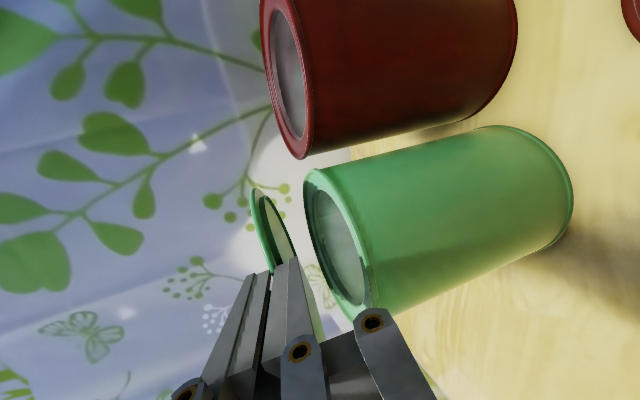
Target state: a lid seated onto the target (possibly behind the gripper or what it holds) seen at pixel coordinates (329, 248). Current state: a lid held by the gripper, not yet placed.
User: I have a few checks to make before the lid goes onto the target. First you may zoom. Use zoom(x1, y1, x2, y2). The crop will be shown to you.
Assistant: zoom(150, 60, 490, 400)
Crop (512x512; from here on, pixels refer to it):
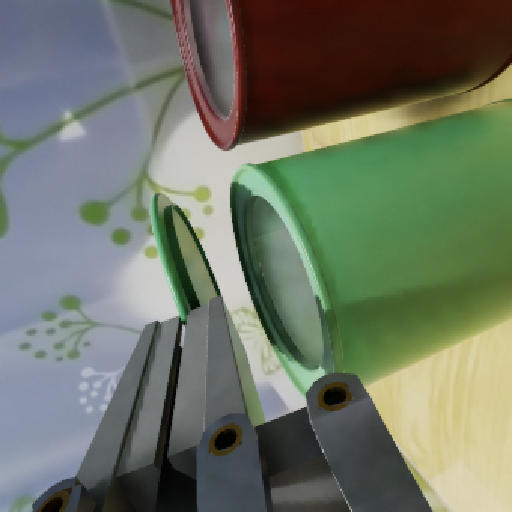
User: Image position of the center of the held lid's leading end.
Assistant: (207, 282)
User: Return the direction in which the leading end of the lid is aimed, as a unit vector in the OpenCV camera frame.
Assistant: [0.92, -0.38, 0.06]
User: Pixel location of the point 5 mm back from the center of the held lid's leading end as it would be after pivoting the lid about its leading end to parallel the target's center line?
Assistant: (196, 286)
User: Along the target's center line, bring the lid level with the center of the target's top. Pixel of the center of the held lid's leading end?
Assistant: (258, 265)
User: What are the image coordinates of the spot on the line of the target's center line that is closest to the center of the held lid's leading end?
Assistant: (216, 302)
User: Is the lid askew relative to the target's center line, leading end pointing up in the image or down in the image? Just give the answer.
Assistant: Up
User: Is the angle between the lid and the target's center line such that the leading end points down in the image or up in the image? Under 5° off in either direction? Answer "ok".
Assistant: ok
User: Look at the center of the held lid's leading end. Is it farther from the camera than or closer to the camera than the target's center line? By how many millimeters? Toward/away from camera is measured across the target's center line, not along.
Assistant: Unclear from this view: somewhere between 2.0 mm farther and 13.0 mm farther. A closer look or another angle would help.
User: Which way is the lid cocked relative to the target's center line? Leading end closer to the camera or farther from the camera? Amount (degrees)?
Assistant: 13.3° closer
